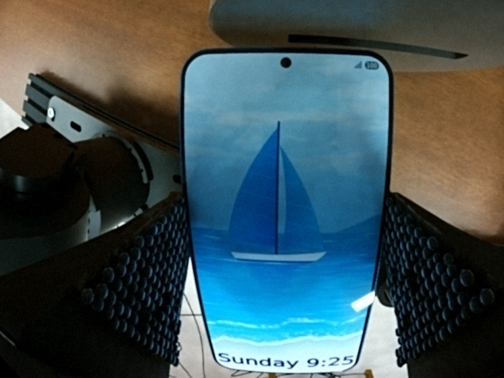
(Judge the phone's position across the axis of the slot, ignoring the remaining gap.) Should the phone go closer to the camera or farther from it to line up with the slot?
Farther

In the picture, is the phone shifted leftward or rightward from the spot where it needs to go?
It's shifted leftward.

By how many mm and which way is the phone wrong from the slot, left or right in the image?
36.6 mm left
